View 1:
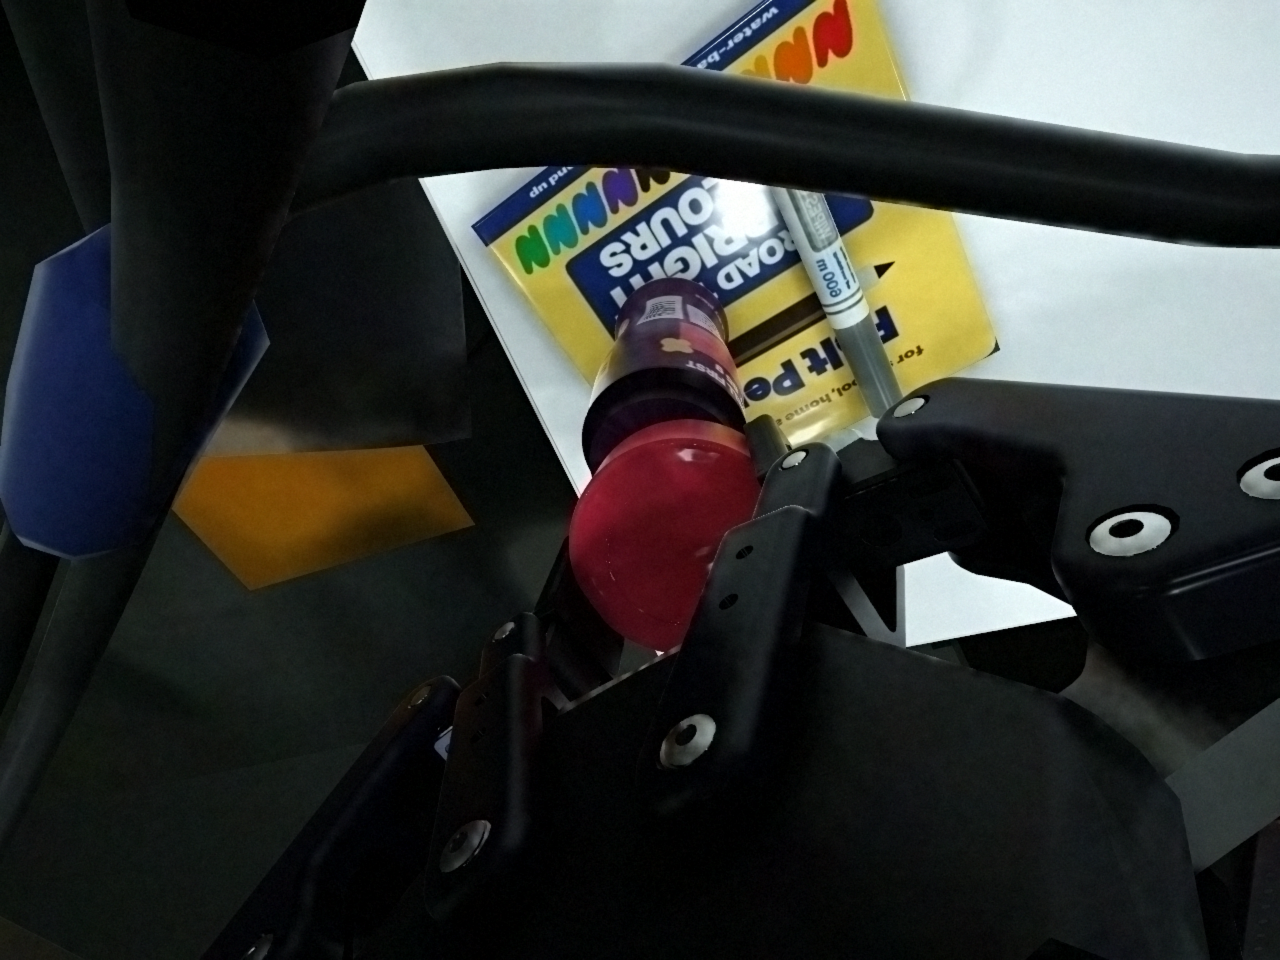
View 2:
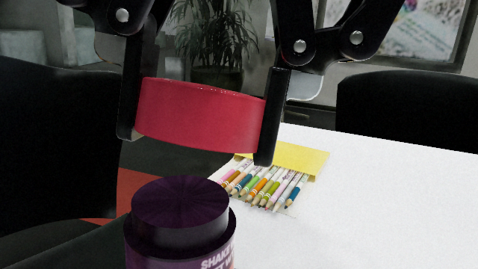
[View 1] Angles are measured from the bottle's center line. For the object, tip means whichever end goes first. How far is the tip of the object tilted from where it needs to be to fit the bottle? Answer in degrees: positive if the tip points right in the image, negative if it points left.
+3.5°

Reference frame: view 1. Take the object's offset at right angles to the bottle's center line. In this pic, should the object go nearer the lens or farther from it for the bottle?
Farther

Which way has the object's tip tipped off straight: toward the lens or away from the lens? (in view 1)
Away from the lens, by 16.8°.

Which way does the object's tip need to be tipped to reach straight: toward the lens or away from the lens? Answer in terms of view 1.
Toward the lens, by 16.8°.

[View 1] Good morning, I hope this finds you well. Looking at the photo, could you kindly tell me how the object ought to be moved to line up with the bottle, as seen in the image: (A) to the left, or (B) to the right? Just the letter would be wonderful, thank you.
A

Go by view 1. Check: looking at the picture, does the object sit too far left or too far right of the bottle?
Too far right
